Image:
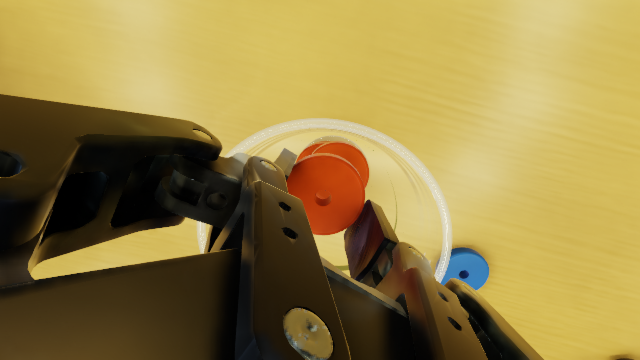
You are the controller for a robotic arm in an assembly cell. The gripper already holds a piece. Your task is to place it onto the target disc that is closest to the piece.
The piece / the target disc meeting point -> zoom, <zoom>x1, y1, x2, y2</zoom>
<zoom>230, 100, 390, 260</zoom>
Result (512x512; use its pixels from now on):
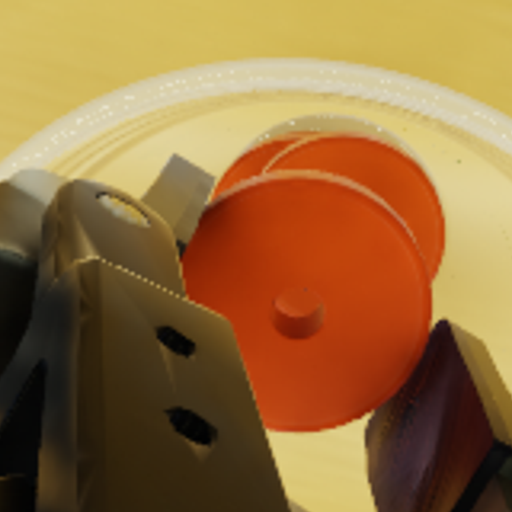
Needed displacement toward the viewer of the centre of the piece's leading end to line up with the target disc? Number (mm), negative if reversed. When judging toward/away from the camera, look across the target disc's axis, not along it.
-1.3
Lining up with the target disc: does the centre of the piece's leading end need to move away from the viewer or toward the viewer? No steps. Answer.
away
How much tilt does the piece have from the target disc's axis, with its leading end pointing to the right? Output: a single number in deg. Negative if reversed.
-4
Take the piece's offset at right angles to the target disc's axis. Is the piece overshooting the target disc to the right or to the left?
left
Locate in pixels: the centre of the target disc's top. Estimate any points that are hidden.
[342, 239]
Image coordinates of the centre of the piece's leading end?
[297, 293]
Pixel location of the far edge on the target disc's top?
[328, 333]
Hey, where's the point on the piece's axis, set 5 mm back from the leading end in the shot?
[297, 304]
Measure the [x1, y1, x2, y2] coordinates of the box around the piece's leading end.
[169, 167, 424, 409]
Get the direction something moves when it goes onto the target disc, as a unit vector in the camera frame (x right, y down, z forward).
[0.08, -0.31, 0.95]
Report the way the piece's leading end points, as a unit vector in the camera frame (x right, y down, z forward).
[0.00, -0.28, 0.96]
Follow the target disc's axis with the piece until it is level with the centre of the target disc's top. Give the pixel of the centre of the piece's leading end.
[310, 228]
